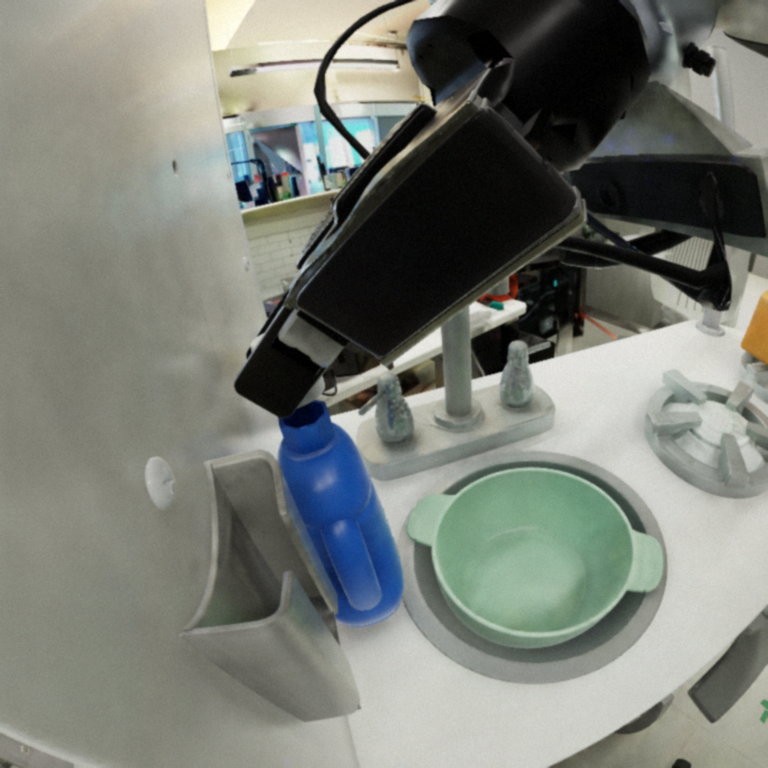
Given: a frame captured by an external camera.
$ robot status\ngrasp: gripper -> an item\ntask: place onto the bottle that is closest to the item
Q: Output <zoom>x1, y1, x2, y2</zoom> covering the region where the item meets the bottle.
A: <zoom>250, 330, 360, 440</zoom>
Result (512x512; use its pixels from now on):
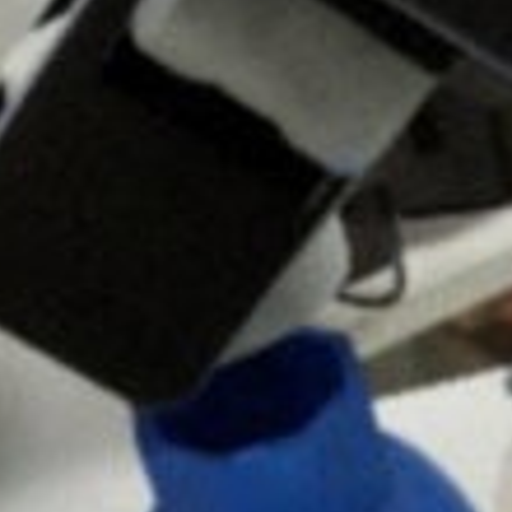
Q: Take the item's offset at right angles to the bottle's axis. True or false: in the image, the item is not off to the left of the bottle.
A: False
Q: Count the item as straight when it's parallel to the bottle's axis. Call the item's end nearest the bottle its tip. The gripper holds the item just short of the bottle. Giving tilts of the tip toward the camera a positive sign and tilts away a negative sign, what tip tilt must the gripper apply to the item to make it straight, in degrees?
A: -3°
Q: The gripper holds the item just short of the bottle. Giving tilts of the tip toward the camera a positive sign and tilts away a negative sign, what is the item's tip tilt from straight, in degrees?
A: +3°
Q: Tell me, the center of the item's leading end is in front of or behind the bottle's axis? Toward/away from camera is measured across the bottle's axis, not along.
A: Behind
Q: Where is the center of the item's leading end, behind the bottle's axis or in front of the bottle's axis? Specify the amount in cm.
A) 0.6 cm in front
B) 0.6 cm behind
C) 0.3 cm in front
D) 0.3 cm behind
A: B
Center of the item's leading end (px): (198, 300)
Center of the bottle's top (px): (246, 389)
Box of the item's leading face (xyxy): [50, 225, 351, 385]
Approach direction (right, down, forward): [0.14, 0.85, 0.51]
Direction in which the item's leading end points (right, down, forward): [0.15, 0.87, 0.47]
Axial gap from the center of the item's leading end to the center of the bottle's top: 0.6 cm
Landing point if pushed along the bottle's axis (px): (216, 357)
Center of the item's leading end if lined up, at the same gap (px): (228, 331)
